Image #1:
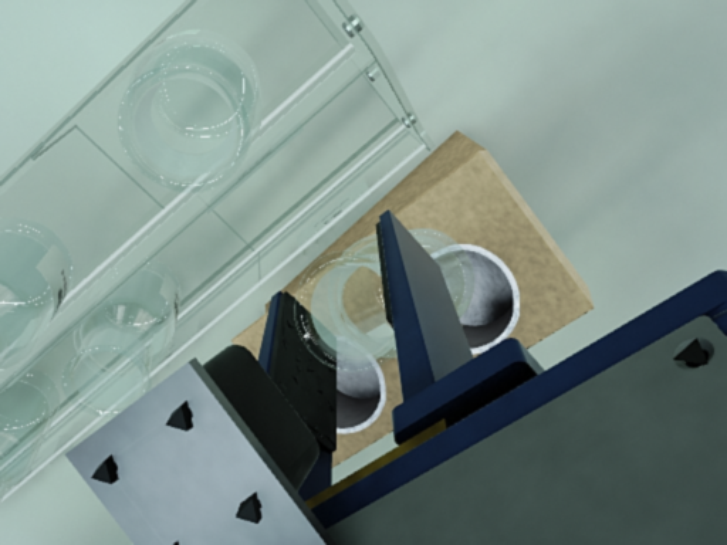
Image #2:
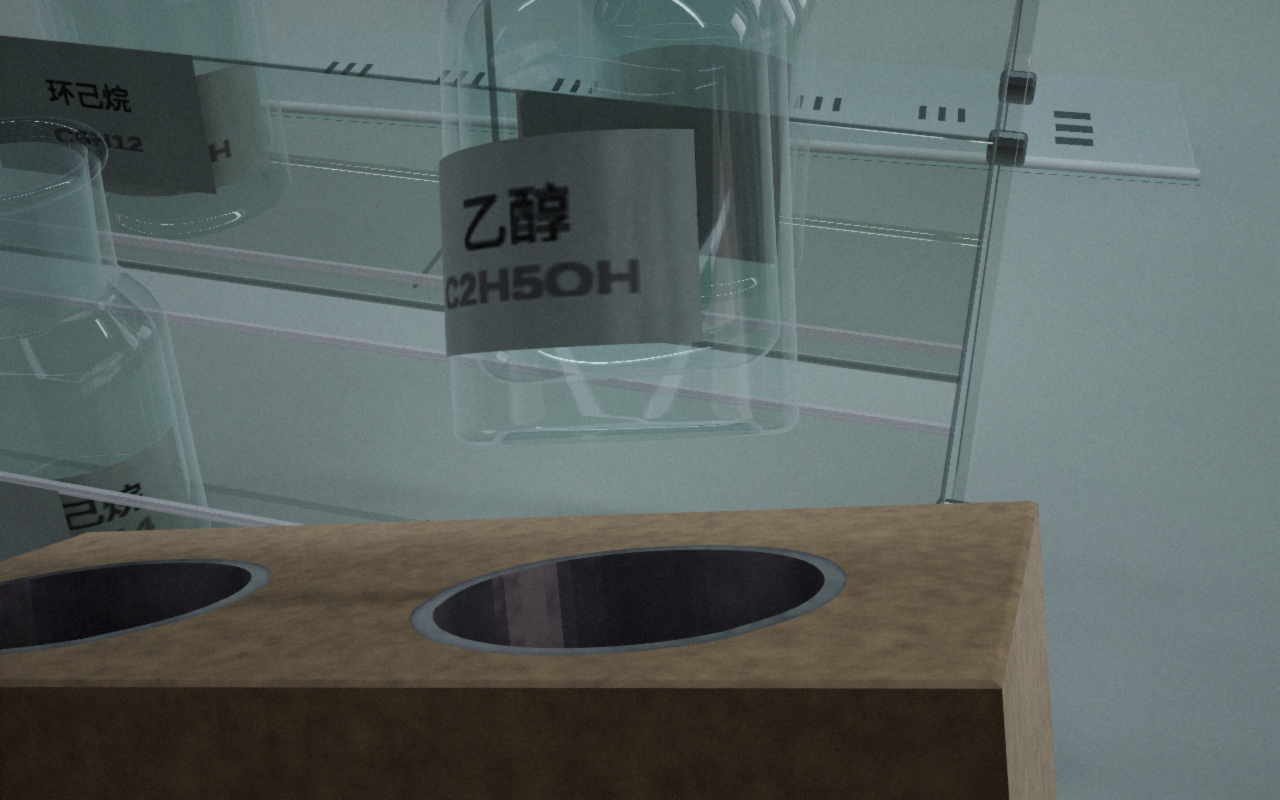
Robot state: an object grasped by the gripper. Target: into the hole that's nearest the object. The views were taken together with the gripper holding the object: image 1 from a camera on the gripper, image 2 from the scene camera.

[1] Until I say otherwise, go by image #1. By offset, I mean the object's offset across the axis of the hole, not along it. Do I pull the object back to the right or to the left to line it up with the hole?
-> right
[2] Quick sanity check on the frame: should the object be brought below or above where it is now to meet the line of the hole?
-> Below
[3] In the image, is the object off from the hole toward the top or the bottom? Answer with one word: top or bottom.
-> top
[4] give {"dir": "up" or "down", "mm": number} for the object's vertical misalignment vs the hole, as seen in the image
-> {"dir": "up", "mm": 11.4}
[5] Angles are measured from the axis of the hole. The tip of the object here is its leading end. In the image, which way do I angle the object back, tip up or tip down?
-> Tip up
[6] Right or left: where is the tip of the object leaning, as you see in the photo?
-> right
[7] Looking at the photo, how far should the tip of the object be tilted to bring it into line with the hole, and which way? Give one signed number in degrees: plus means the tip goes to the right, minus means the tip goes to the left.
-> -3.6°
